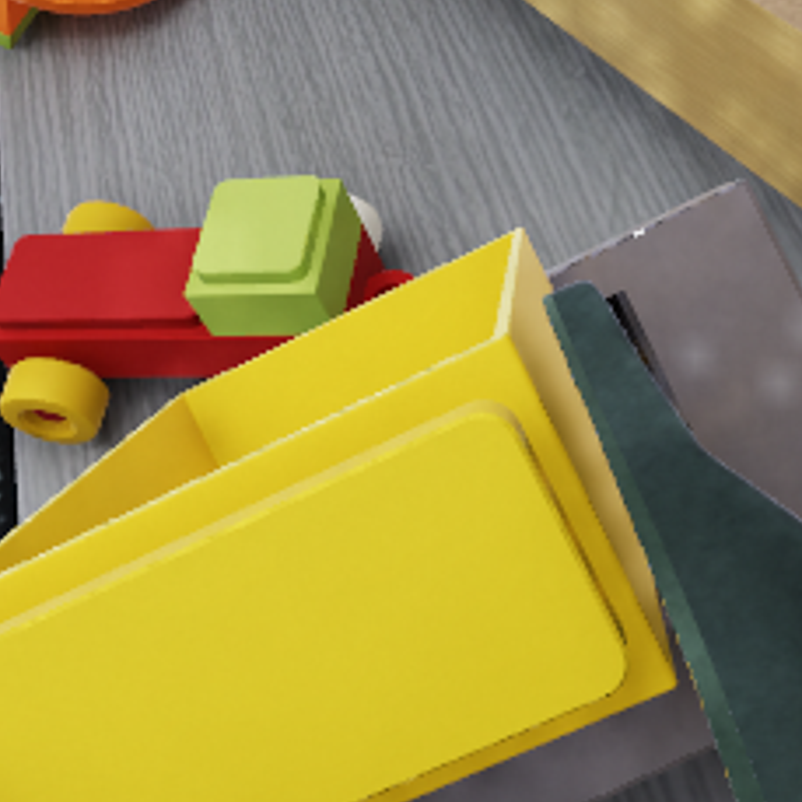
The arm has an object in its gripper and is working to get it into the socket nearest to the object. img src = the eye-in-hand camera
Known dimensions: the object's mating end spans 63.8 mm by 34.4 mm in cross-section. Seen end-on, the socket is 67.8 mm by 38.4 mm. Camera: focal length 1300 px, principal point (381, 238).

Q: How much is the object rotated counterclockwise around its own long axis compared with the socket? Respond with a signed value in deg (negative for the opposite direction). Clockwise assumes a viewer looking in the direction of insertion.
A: 0
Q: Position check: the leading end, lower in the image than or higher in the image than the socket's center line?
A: Higher
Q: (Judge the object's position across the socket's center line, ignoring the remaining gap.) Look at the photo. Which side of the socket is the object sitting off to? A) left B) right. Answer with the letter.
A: A
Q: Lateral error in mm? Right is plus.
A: -17 mm
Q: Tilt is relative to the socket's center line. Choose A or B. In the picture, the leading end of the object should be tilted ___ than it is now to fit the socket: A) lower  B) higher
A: A
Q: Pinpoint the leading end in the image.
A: (392, 408)
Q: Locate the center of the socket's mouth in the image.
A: (494, 479)
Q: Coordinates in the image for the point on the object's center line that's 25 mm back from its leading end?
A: (372, 447)
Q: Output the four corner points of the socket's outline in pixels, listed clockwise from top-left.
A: (267, 463), (623, 290), (726, 495), (366, 666)
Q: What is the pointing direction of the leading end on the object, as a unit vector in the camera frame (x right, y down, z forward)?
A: [0.12, -0.10, 0.99]
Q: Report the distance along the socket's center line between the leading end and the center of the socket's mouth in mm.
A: Can't tell exactly from nearly end-on: roughly 2 to 26 mm. A look from the side would help.
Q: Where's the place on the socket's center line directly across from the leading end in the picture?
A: (495, 492)
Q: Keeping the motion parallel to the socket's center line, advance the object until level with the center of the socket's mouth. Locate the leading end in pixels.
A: (396, 400)
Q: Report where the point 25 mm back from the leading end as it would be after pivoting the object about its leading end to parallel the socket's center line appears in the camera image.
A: (381, 428)
